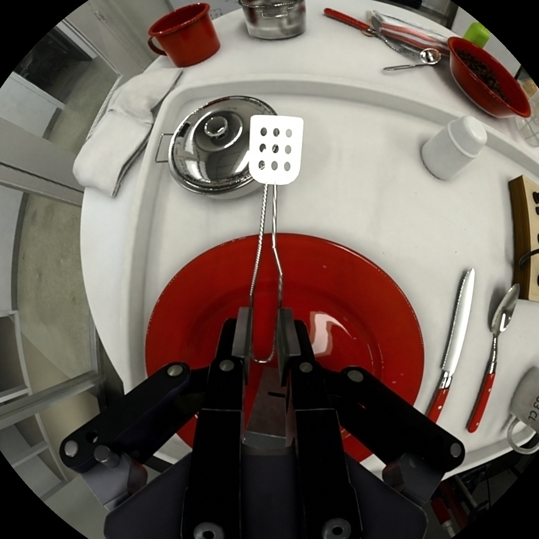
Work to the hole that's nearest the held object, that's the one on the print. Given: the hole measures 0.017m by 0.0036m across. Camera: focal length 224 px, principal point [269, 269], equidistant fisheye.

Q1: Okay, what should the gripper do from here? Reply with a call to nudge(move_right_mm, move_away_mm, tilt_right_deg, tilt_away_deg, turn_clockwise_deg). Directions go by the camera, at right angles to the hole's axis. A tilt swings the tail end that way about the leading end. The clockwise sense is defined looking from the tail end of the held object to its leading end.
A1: nudge(14.1, -4.8, 0, -1, 10)
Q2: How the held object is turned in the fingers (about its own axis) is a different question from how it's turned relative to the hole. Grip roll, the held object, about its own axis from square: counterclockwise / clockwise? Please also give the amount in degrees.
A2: clockwise, 1°
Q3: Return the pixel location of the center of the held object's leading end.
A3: [261, 362]
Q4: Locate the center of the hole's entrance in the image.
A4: [280, 395]
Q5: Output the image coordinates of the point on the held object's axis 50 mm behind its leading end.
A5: [267, 286]
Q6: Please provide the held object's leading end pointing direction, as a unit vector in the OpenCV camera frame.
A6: [-0.07, 0.96, 0.26]
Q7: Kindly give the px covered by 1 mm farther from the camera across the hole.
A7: 1.1
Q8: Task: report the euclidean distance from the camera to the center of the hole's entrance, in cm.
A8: 15.4 cm
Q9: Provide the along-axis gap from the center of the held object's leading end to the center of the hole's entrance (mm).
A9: 23.1 mm
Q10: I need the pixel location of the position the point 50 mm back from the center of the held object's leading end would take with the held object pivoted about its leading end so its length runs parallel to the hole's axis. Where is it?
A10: [267, 287]
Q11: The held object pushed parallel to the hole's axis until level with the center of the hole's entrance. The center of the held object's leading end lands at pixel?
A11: [259, 387]
